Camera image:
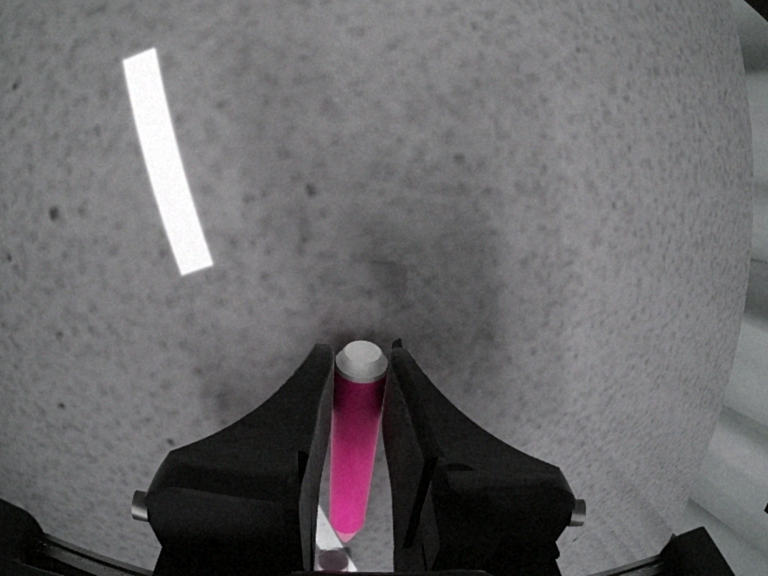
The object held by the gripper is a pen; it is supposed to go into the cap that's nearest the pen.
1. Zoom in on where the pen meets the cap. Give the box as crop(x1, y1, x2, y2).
crop(290, 476, 390, 576)
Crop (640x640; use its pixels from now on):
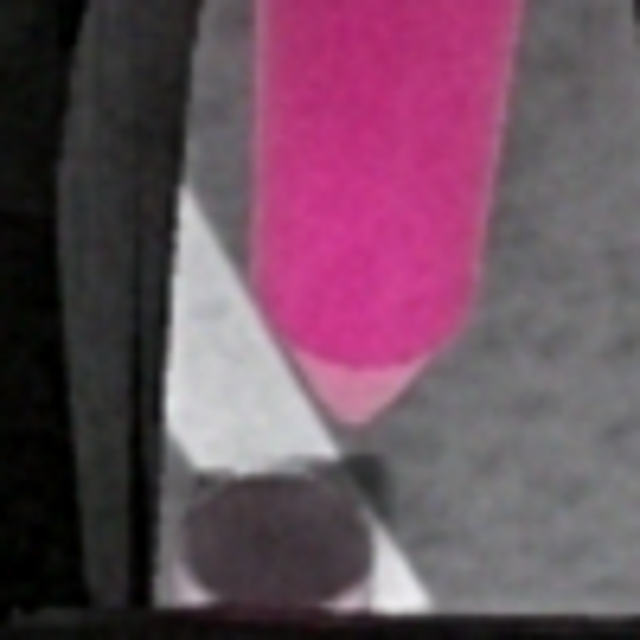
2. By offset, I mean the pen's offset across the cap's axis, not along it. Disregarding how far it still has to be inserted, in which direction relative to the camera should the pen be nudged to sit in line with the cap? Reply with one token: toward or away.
toward
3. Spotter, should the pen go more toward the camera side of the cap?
Yes
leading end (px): [352, 409]
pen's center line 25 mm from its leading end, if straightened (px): [363, 204]
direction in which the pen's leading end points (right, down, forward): [-0.11, 0.88, 0.47]
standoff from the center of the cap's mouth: 16.9 mm
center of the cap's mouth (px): [275, 545]
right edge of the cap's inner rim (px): [365, 549]
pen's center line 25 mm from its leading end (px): [365, 261]
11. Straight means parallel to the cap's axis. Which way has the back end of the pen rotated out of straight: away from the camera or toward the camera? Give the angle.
Toward the camera, 11.7°
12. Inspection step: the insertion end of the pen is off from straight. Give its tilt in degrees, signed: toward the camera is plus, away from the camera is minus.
-11.7°
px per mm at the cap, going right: 12.5
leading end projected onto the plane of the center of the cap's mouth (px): [346, 526]
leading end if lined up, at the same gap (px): [276, 428]
